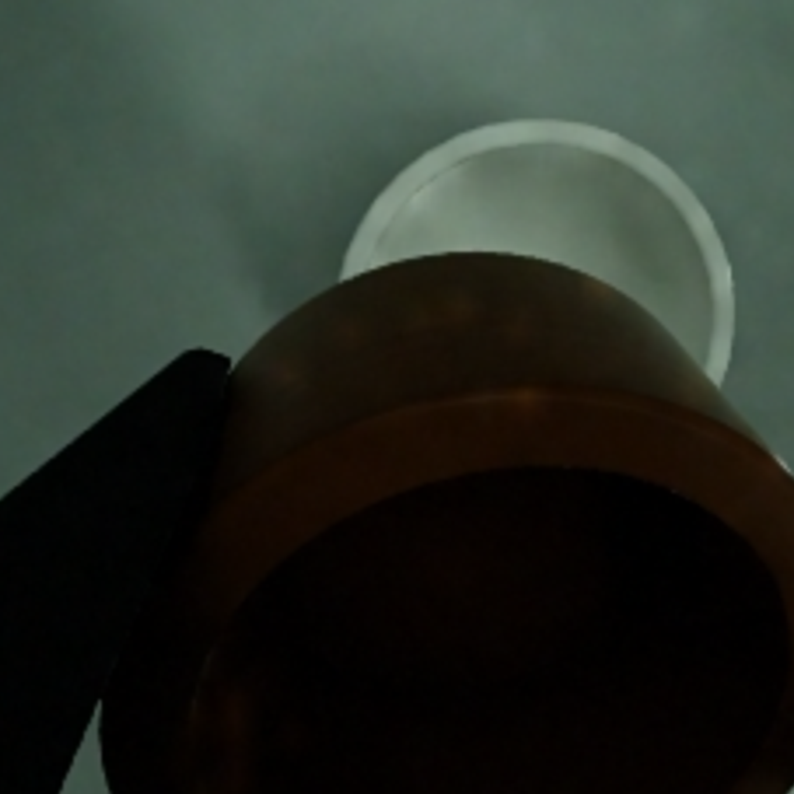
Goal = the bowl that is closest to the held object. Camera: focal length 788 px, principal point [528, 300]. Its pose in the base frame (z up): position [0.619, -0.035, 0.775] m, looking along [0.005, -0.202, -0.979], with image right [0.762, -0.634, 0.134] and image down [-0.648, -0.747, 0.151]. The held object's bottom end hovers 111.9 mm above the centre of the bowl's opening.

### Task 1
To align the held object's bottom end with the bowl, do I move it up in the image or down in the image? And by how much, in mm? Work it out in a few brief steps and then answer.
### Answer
Leading end at [465, 490], bowl at [541, 326]
Gap along the axis ≈ 111.9 mm
Pushed straight in, it lands at [438, 304]
Its miss has a component of 24.4 px up in the image
Scale that way ≈ 4.18 px/mm
Offset = 24.4 / 4.18 = 5.8 mm
Answer: Down, 5.8 mm
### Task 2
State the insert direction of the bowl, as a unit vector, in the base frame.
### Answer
[0.00, 0.00, -1.00]
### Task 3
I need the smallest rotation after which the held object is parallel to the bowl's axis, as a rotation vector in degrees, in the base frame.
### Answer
[-12, 6, 0]
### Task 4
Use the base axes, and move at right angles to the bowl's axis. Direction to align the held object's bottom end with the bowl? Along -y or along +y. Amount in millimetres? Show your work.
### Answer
Move right ≈ 24.4 mm, along [0.77, -0.64, 0.00]
Move down in the image ≈ 5.8 mm, along [-0.64, -0.77, 0.00]
y: 24.4 × -0.64 + 5.8 × -0.77 = -20.1 mm
Answer: -y, 20.1 mm
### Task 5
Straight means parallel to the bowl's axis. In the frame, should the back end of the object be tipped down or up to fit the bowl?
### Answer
up
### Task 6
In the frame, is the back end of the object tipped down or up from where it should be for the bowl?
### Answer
down
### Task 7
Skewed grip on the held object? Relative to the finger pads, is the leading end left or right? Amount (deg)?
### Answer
Right, 1 degree
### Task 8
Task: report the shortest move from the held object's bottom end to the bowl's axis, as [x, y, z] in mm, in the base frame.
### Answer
[15.0, -20.1, 0.0]
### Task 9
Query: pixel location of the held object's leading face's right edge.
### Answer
[706, 470]
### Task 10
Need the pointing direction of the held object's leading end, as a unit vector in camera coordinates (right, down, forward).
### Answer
[-0.18, -0.36, 0.91]
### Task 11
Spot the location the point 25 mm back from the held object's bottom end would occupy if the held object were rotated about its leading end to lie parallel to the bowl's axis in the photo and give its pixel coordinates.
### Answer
[487, 643]
